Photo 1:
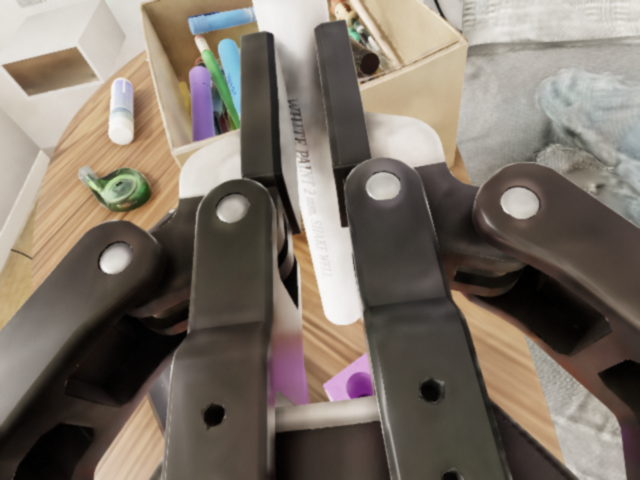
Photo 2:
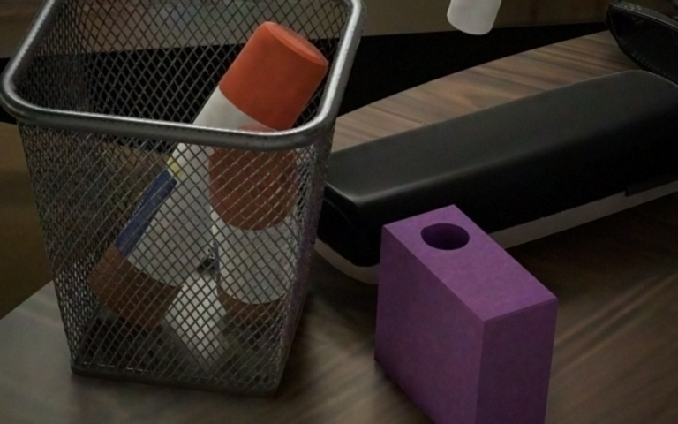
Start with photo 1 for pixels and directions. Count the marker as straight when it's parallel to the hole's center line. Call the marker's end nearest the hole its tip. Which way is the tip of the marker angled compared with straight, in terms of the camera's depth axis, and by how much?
Toward the camera, 12°
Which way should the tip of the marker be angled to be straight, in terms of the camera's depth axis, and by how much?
Away from the camera, 12°
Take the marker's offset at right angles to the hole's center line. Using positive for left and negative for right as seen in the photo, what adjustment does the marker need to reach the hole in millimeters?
+1.0 mm
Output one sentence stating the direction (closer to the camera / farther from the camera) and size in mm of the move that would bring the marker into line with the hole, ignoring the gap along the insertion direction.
Move it 1.8 mm closer to the camera.
